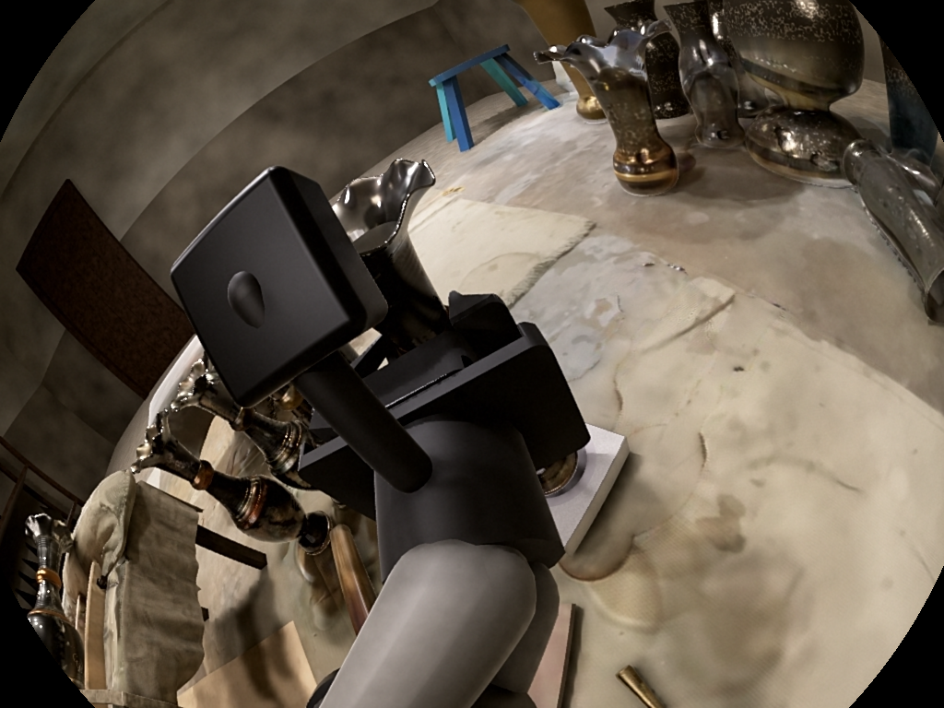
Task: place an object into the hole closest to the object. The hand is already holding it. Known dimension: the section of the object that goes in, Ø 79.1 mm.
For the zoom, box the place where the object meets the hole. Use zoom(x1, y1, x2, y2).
zoom(310, 240, 680, 610)
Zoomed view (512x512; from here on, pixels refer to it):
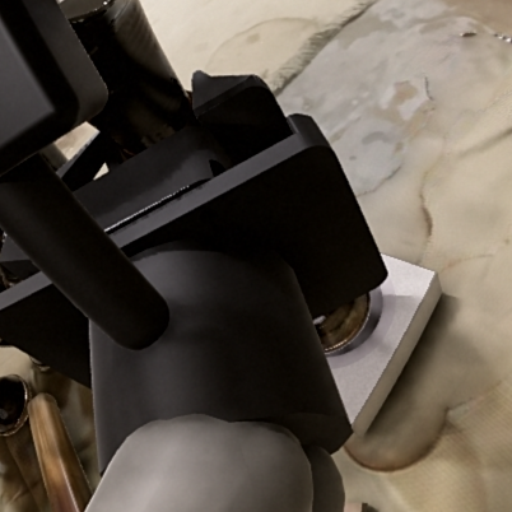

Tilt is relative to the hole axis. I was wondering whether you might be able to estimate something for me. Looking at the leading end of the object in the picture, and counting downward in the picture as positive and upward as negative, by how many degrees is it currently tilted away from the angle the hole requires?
-5°

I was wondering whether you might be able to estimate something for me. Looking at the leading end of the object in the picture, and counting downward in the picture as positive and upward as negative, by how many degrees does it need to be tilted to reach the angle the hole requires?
+5°

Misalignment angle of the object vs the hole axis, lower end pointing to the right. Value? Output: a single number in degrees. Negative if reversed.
-1

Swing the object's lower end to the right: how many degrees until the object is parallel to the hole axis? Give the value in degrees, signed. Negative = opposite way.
1

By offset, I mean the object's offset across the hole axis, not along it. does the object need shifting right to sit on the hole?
yes

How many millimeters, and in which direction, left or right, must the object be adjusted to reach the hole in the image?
5 mm, right

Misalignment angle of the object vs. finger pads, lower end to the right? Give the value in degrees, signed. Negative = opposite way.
1
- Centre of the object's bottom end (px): (320, 305)
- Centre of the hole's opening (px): (331, 307)
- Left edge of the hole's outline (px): (283, 319)
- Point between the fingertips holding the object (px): (156, 109)
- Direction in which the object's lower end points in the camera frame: [0.44, 0.56, 0.70]
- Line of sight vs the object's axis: 25°
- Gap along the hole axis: 14 mm
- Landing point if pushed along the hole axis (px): (326, 311)
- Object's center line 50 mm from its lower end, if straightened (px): (298, 277)
